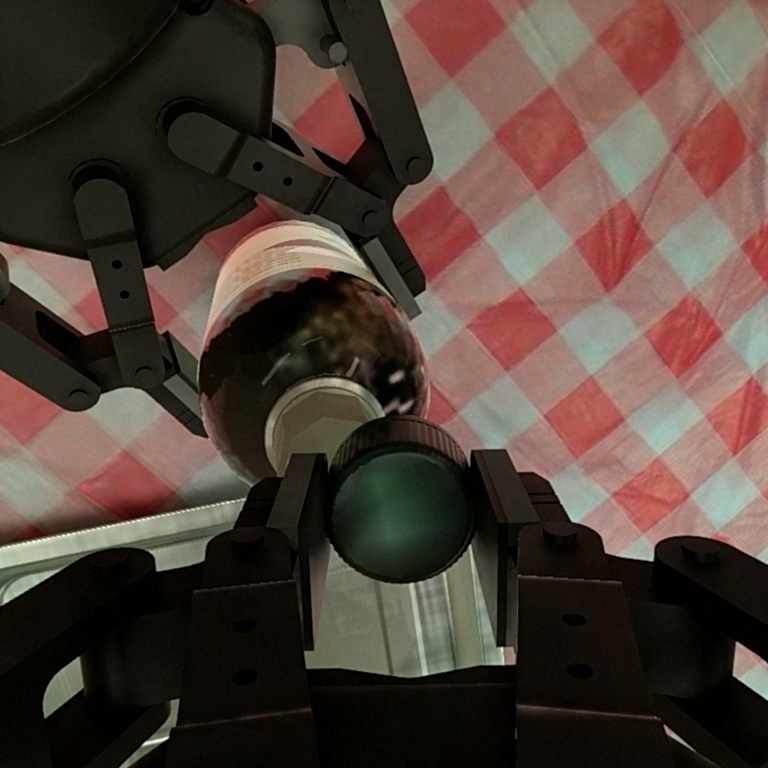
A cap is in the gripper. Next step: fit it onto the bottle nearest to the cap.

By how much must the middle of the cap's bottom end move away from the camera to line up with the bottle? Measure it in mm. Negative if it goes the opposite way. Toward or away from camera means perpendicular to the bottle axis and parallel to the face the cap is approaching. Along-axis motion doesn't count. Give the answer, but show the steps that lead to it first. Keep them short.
Leading end at (399, 482), bottle at (333, 463)
Gap along the axis ≈ 8.3 mm
Pushed straight on, it lands at (392, 465)
Its miss has a component of 21.7 px away from the camera
Scale that way ≈ 4.2 px/mm
Offset = 21.7 / 4.2 = 5.2 mm
So: -5.2
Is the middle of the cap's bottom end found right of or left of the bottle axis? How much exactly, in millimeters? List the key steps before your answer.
Leading end at (399, 482), bottle at (333, 463)
Gap along the axis ≈ 8.3 mm
Pushed straight on, it lands at (392, 465)
Its miss has a component of 54.9 px right
Scale that way ≈ 4.63 px/mm
Offset = 54.9 / 4.63 = 11.9 mm
So: 11.9 mm right
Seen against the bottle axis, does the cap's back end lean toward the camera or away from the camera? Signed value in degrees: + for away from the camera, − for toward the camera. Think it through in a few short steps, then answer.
Leading end at (399, 482)
10 mm back along its center line: (400, 501)
If it were straight, that would be at (408, 503)
The difference has a component of 4.1 px toward the camera
At about 4.54 px/mm, that's 4.1 / 4.54 = 0.9 mm
Its back end leans asin(0.9 / 10) = 5° that way, so its leading end points away from the camera
So: -5
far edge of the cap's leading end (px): (419, 544)
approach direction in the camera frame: [-0.16, -0.31, 0.94]
